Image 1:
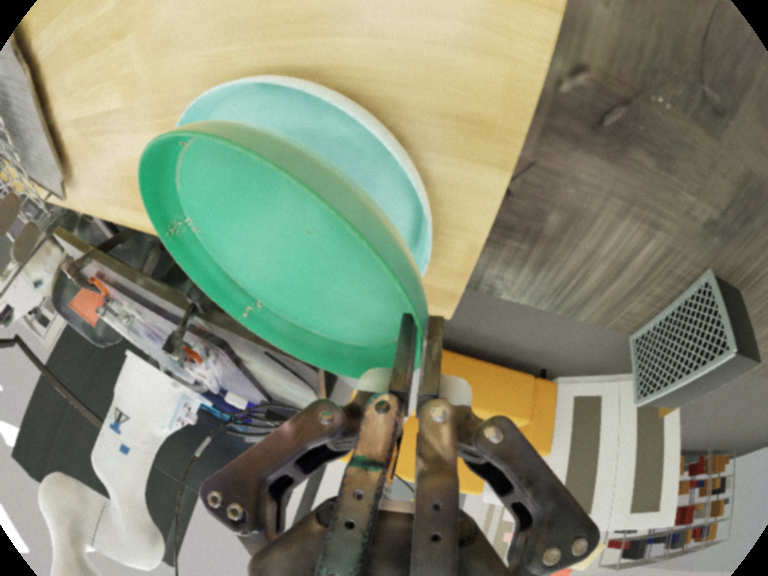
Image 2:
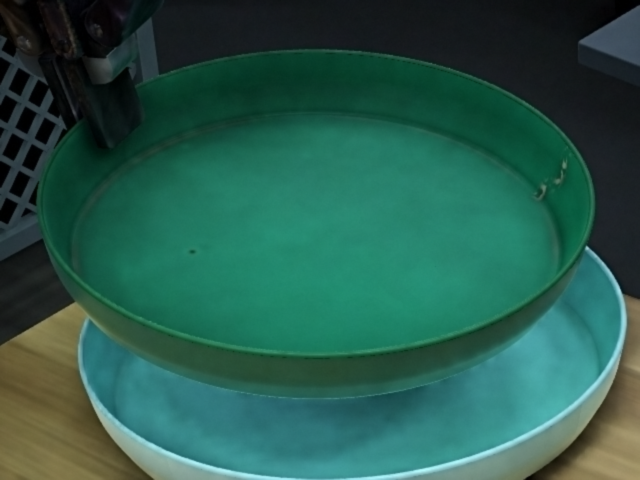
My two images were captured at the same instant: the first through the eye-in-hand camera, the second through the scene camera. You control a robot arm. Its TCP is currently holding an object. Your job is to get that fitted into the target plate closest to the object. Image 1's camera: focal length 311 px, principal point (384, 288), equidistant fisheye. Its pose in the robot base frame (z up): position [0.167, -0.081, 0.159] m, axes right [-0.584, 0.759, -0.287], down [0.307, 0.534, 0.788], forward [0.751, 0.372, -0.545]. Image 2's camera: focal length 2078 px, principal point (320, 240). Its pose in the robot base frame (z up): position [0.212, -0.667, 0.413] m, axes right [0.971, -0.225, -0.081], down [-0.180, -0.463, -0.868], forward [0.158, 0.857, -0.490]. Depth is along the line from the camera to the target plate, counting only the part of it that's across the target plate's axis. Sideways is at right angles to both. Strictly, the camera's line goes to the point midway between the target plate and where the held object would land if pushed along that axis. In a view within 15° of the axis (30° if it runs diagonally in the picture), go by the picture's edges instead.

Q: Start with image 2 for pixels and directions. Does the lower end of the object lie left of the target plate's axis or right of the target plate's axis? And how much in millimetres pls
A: 9.3 mm left
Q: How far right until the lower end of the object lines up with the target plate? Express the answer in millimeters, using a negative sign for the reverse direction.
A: 9.3
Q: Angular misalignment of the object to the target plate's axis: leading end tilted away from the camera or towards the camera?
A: Away
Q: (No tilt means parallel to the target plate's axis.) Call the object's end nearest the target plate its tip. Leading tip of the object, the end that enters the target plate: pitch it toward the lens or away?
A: Toward the lens
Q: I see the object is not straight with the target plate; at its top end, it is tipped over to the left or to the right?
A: It is tipped to the right.
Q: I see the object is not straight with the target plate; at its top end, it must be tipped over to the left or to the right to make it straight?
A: It must be tipped to the left.
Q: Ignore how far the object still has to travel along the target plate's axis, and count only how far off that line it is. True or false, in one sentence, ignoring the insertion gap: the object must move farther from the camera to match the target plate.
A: False, it must not move farther from the camera.
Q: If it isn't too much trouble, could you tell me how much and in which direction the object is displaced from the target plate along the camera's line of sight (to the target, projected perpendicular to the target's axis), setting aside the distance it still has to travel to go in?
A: 9.5 mm away from the camera
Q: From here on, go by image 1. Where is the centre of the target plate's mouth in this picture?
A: (281, 223)
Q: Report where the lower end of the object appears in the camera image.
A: (281, 258)
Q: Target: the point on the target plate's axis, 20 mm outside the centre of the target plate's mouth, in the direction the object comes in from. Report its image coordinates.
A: (265, 247)
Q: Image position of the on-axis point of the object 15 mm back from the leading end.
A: (266, 277)
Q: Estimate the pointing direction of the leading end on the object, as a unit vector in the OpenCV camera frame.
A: [0.40, -0.75, 0.53]
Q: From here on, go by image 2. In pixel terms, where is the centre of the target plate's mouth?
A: (350, 318)
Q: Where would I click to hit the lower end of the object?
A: (315, 244)
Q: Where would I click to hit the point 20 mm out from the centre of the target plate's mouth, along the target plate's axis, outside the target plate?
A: (345, 267)
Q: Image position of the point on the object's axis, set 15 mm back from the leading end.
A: (315, 207)
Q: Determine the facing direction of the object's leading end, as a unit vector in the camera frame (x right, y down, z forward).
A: [-0.01, 0.83, 0.56]
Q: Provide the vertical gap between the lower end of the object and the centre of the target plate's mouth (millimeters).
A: 24.2
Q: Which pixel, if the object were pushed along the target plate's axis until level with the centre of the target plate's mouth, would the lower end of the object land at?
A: (321, 306)
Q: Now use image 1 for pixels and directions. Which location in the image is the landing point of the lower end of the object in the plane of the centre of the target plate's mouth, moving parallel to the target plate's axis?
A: (300, 228)
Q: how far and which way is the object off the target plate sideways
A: 11.3 mm right
